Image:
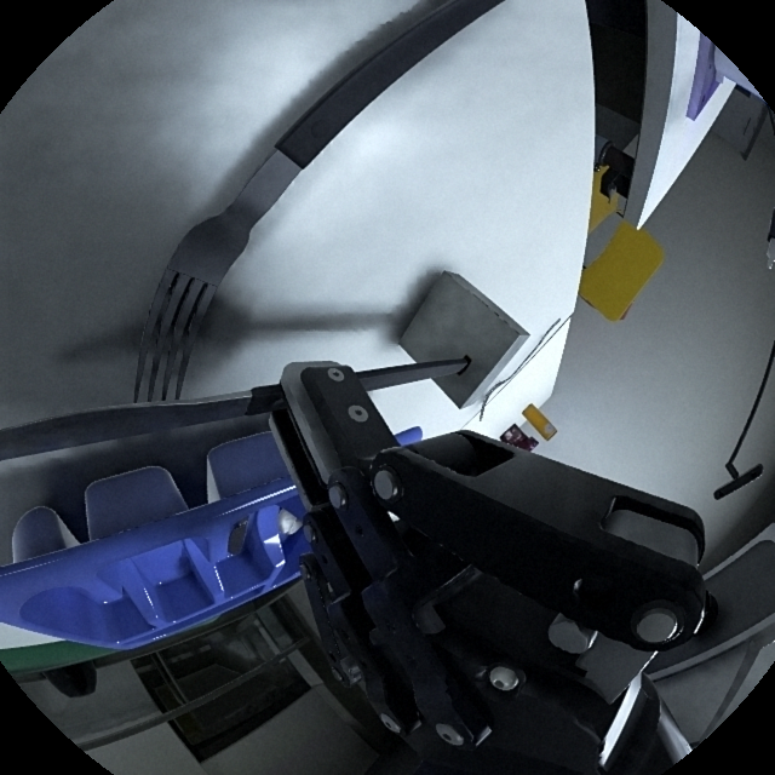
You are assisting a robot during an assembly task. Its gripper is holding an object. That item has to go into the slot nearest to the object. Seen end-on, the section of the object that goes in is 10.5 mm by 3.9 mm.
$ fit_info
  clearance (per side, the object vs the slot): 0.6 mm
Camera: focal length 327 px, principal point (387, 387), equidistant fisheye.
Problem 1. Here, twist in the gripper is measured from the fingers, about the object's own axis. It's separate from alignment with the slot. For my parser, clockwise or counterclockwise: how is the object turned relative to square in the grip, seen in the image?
clockwise
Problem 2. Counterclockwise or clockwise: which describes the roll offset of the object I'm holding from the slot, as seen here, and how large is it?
Clockwise, 13°.
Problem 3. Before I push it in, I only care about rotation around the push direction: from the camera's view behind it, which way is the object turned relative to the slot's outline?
Clockwise
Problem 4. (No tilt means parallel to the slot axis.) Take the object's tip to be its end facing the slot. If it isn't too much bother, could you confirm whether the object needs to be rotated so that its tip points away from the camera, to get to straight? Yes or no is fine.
Yes
